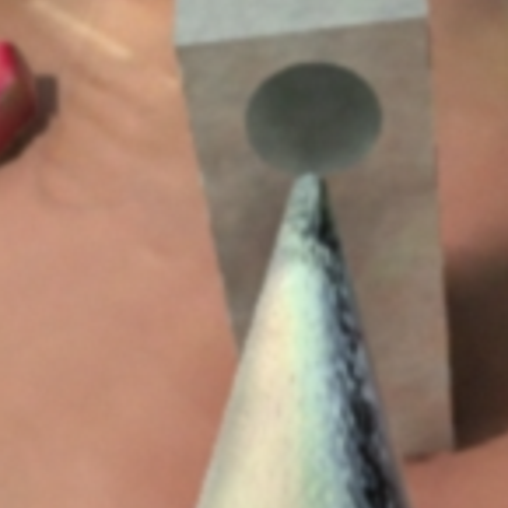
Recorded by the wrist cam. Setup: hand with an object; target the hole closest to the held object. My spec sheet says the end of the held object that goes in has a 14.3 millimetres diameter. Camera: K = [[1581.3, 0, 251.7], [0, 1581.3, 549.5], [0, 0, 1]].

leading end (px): [310, 173]
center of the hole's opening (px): [313, 121]
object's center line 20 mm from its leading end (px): [308, 311]
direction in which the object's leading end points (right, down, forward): [0.03, -0.89, 0.45]
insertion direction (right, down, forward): [0.00, -0.78, 0.63]
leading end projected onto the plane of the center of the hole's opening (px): [310, 157]
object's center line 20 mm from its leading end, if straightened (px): [314, 286]
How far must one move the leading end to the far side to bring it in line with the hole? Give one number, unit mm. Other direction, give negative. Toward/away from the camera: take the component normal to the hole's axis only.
-5
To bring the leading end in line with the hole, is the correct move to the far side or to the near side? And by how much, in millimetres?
5 mm to the near side
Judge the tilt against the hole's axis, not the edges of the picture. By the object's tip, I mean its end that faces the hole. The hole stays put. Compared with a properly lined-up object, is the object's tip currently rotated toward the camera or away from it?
The tip is rotated 12° toward the camera.
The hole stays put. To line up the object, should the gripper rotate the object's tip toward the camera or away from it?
Rotate the tip 12° away from the camera.
